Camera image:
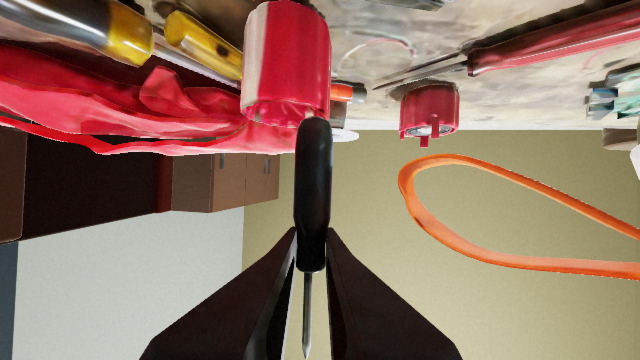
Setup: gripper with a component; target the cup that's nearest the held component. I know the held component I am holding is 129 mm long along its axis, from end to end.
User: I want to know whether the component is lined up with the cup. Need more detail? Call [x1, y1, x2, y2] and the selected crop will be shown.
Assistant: [180, 10, 420, 250]
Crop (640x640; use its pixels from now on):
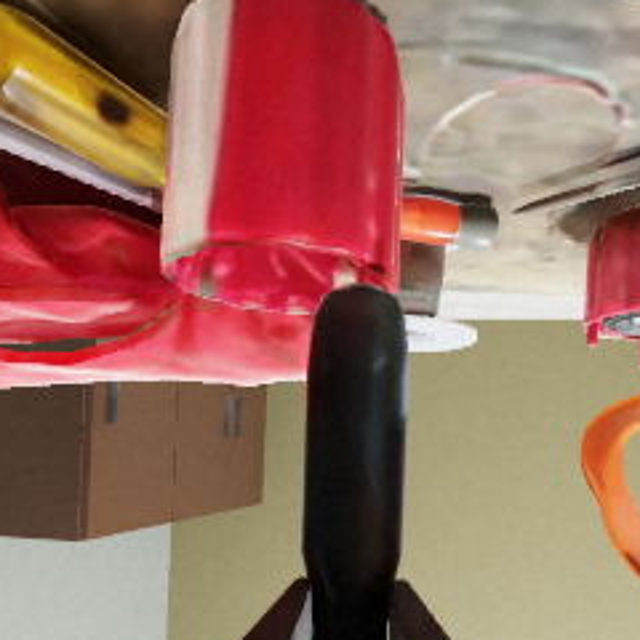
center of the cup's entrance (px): [282, 284]
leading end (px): [360, 289]
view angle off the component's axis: 73°
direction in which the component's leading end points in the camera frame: [0.03, -1.00, 0.02]
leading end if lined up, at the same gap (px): [282, 297]
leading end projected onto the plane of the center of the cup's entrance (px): [361, 276]
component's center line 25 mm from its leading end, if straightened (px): [356, 411]

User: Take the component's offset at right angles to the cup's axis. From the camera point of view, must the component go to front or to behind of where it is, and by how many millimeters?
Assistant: To behind, 9.4 mm

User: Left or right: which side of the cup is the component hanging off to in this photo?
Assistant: right
